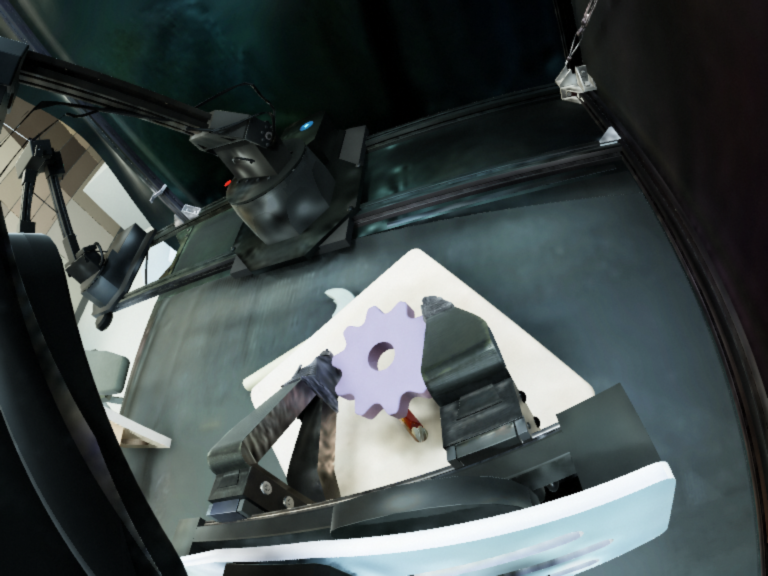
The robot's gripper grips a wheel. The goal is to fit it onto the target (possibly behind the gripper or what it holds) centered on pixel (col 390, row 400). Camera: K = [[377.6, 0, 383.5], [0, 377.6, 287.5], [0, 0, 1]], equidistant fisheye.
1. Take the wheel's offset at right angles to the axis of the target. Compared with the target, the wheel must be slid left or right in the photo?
Left
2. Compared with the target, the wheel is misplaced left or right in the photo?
Right
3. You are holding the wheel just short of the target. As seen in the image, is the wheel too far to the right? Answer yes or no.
Yes
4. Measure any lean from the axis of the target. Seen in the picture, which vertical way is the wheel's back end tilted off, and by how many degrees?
Down, 4°
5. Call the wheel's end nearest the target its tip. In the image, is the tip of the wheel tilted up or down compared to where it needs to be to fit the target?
up
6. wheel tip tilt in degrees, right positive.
5
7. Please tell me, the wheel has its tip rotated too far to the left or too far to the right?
Too far to the right.
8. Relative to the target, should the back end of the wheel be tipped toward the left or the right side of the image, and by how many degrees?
Toward the right side, 5 degrees
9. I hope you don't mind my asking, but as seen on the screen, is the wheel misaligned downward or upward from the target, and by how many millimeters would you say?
Upward, 5.4 mm
